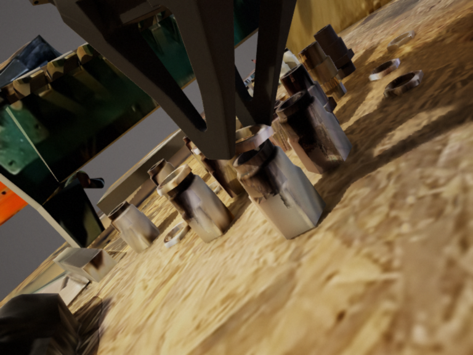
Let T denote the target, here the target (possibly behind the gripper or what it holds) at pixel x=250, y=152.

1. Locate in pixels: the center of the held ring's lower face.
[243, 143]
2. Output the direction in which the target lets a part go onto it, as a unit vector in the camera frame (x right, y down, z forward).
[0.59, 0.75, 0.29]
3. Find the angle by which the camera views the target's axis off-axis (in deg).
75°
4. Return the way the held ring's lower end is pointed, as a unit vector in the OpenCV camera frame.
[0.37, 0.86, 0.36]
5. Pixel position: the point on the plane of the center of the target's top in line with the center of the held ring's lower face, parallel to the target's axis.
[250, 152]
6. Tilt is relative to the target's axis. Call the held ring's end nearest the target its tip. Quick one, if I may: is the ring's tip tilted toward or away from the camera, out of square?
Away
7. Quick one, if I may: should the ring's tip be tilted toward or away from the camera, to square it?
Toward
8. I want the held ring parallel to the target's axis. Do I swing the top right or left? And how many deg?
left, 14°
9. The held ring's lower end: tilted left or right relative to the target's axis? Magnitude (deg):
left, 14°
